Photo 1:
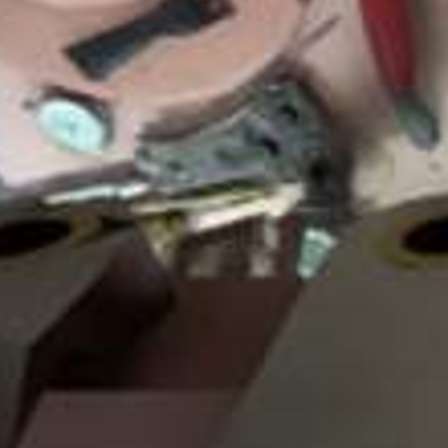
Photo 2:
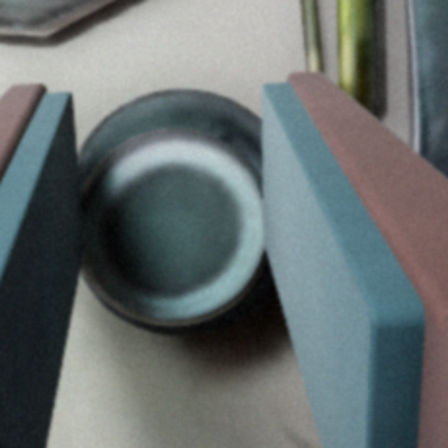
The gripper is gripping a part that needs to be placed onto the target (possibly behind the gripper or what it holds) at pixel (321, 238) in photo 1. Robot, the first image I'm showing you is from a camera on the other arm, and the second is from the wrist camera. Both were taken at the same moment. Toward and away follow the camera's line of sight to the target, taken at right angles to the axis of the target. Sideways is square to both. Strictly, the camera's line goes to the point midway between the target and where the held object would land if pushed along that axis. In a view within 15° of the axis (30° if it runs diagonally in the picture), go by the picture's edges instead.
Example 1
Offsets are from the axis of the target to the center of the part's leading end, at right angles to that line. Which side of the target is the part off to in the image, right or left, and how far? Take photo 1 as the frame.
Right, 1.2 mm

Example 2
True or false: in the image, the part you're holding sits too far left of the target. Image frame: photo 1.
False

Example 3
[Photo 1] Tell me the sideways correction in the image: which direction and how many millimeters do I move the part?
Left, 1.2 mm

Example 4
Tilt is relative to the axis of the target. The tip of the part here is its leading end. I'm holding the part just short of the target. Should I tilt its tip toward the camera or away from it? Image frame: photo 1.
Toward the camera.

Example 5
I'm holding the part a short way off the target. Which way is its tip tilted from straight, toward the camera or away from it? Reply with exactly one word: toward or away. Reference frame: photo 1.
away

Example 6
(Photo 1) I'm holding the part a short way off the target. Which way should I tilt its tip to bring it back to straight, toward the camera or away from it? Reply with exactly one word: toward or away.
toward

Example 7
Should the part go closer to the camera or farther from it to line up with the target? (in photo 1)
Farther

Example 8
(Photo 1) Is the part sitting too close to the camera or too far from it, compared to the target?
Too close

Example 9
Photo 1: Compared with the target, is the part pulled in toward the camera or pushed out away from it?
Pulled in
